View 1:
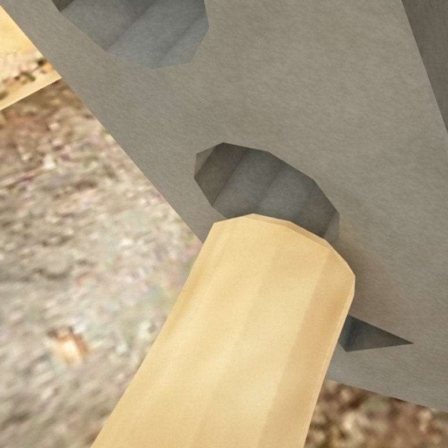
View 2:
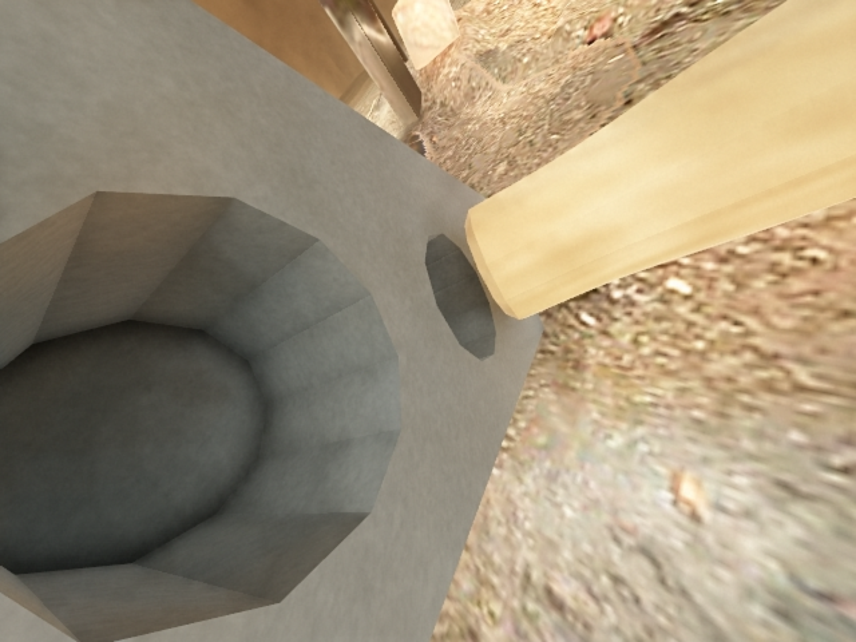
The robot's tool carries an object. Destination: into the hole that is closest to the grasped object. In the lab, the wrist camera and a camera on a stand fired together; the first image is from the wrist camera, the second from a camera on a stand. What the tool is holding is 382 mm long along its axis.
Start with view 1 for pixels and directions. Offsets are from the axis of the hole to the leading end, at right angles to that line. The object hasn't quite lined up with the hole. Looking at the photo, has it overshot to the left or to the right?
It has overshot to the right.
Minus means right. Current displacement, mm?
-9 mm
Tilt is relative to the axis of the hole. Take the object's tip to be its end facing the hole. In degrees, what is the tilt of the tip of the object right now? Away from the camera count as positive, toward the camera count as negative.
-2°
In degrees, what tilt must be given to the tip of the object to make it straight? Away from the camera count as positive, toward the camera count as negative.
+2°
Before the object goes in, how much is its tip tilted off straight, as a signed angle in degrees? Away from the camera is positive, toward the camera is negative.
-2°
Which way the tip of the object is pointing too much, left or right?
It points too much to the left.
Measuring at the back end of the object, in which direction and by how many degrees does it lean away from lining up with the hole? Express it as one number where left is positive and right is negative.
-4°
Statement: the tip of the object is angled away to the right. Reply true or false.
false
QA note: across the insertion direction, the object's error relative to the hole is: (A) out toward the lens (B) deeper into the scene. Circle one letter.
B
